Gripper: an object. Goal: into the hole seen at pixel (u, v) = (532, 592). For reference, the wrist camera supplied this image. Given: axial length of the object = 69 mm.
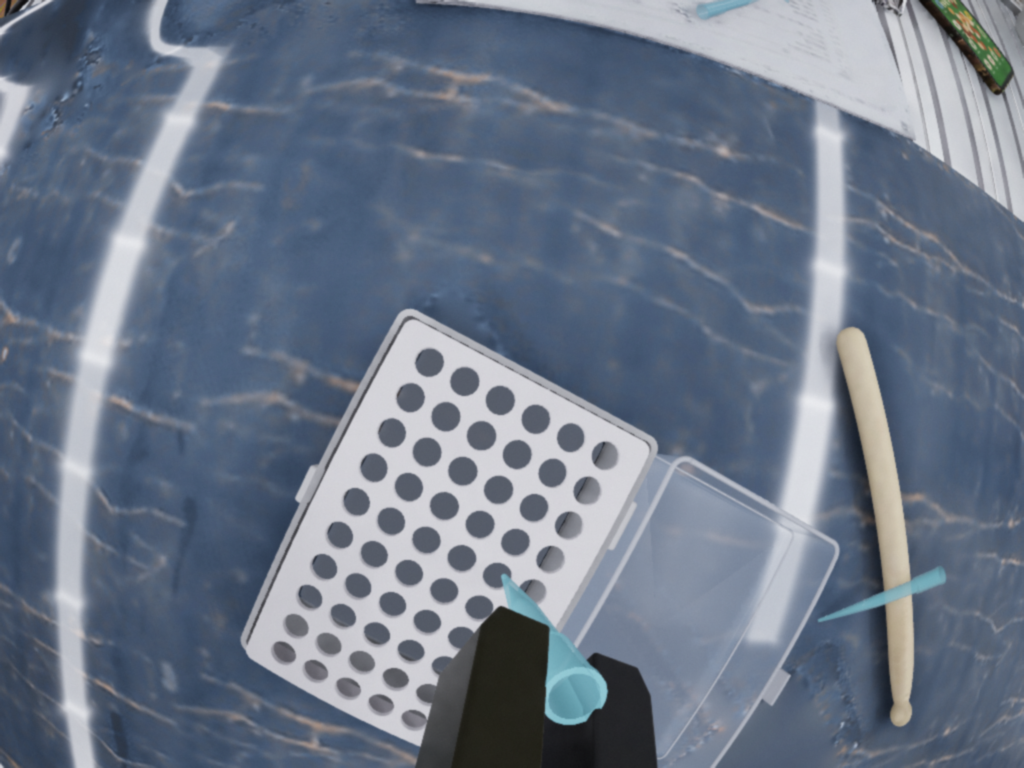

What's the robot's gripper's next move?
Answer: Tilt the object's back end 5 degrees to the left, pivoting on its leading end. Move the object 6.0 mm to the right and 7.1 mm further from the camera. Then push it straight in.

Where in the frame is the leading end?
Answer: (504, 576)

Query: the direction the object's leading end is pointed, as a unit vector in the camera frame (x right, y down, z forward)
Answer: [-0.15, 0.12, 0.98]

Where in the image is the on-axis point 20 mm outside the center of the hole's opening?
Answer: (541, 619)

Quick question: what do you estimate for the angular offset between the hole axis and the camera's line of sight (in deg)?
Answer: 20 degrees

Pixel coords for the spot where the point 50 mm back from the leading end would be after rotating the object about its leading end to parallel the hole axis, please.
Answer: (521, 659)

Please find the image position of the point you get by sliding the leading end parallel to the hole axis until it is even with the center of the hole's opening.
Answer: (503, 574)

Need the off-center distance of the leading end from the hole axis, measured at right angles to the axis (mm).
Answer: 9.3 mm
